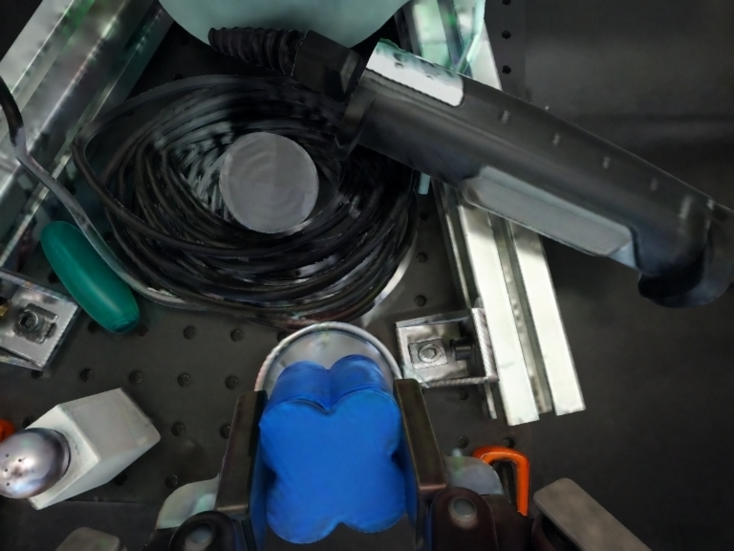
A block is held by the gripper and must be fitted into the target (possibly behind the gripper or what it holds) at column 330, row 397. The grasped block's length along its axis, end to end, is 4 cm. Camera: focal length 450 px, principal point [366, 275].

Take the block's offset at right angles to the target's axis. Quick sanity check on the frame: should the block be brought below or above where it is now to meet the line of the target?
Above
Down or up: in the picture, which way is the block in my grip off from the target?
down
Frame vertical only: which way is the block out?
Toward the bottom
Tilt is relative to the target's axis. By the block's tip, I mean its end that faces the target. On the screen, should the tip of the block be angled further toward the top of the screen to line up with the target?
No
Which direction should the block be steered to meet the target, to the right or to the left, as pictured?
It should be steered to the left.
